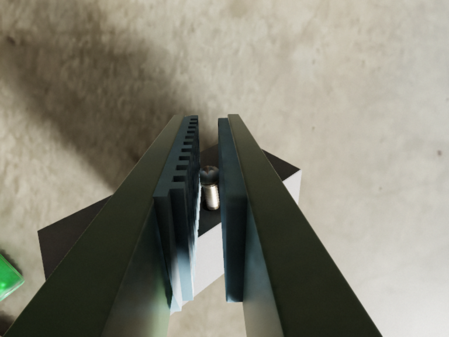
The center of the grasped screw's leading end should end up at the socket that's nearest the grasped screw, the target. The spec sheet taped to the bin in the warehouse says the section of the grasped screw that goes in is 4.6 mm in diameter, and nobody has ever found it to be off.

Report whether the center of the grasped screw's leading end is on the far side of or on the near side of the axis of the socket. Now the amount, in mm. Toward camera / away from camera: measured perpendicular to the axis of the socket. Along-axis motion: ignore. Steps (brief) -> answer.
Leading end at x=213, y=206, socket at x=211, y=203
Gap along the axis ≈ 0.6 mm
Pushed straight in, it lands at x=213, y=207
Its miss has a component of 4.0 px to the near side
Scale that way ≈ 1.98 px/mm
Offset = 4.0 / 1.98 = 2.0 mm
Answer: Near side, 2.0 mm
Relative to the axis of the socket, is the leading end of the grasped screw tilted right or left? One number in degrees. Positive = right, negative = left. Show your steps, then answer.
Leading end at x=213, y=206
10 mm back along its center line: x=209, y=184
If it were straight, that would be at x=209, y=184
The difference has a component of 0.3 px right
At about 3.03 px/mm, that's 0.3 / 3.03 = 0.1 mm
Its tail end leans asin(0.1 / 10) = 1° that way, so its leading end points left
Answer: -1
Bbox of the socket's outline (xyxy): [201, 196, 221, 211]
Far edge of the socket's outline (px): x=210, y=197
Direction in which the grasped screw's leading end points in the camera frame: [0.09, 0.80, 0.59]
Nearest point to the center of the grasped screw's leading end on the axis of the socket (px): x=211, y=202
